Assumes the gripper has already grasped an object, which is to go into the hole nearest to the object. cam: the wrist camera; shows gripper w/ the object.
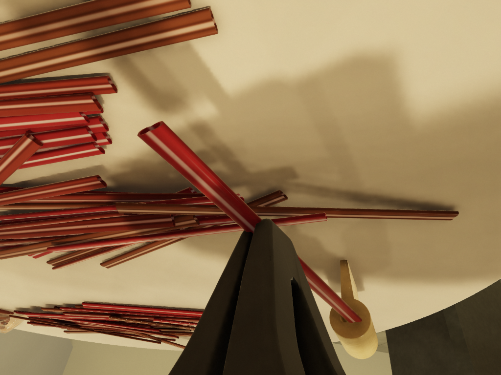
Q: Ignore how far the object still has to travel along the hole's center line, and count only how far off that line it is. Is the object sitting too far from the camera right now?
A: No

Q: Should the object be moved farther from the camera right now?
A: Yes

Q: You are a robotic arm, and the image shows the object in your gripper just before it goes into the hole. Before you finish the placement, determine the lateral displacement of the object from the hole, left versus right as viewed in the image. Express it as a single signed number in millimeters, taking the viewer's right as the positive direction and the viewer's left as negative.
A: +1.7 mm

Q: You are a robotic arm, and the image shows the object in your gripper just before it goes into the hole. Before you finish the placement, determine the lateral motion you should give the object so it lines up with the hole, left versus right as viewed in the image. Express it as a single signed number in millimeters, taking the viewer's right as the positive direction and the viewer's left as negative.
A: -1.7 mm

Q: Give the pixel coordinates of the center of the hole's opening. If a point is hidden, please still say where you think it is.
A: (349, 317)

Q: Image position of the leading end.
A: (355, 320)

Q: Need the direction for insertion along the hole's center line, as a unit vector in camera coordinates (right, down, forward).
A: [0.36, 0.61, 0.71]

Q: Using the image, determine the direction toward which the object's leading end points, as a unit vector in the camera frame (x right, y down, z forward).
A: [0.50, 0.54, 0.68]

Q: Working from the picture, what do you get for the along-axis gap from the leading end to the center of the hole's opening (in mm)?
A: 4.3 mm

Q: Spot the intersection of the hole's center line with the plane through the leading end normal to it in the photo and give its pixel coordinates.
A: (348, 314)

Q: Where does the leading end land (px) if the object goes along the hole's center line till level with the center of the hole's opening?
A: (356, 323)
